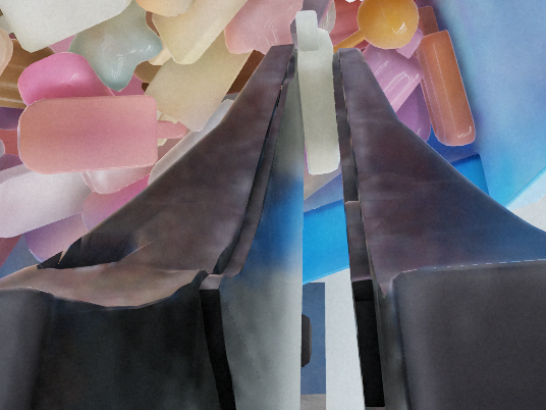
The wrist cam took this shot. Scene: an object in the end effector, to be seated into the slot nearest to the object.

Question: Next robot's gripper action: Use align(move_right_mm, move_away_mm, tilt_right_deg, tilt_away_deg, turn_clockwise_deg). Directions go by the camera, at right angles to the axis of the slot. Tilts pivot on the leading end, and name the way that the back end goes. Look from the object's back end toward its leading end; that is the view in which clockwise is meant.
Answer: align(-5.5, 5.2, 5, -1, 0)
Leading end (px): [324, 159]
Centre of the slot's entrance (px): [297, 340]
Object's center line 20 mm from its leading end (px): [316, 74]
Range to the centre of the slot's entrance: 20.5 cm
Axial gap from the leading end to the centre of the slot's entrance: 60.1 mm
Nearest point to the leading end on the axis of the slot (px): [296, 142]
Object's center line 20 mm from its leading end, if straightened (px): [326, 74]
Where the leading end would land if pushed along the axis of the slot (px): [321, 359]
